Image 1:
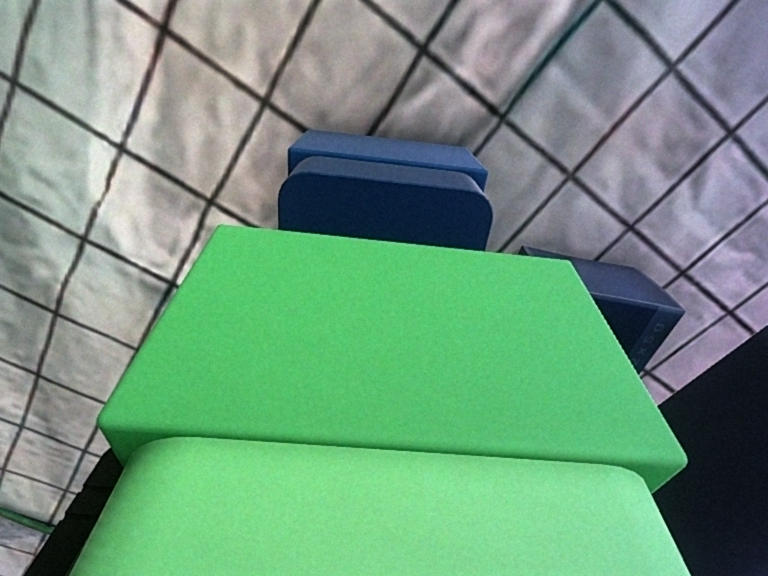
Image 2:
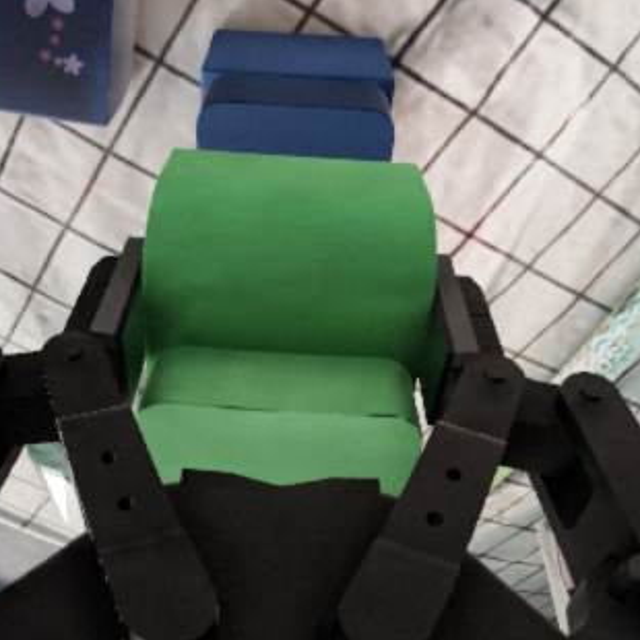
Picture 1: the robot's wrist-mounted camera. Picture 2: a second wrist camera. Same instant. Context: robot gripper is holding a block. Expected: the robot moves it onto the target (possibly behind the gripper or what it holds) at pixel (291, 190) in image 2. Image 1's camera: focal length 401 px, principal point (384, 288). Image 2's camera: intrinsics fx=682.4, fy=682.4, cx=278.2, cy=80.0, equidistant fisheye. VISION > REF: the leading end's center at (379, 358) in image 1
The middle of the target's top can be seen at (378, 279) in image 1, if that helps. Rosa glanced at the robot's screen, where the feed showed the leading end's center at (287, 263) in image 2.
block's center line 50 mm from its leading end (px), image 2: (282, 383)
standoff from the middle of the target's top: 36.3 mm
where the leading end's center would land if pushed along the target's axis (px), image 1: (380, 280)
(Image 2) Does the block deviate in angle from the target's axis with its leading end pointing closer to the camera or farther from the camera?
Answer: farther
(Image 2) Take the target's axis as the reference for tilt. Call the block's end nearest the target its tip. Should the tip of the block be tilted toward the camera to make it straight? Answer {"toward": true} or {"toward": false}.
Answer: {"toward": true}
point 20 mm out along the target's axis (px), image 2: (290, 229)
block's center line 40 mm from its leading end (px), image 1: (375, 569)
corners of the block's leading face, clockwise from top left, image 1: (216, 222), (572, 259), (478, 441), (250, 425)
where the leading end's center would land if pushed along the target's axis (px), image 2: (290, 189)
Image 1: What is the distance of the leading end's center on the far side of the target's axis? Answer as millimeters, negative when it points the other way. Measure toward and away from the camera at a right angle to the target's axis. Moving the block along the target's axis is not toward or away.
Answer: 0.4
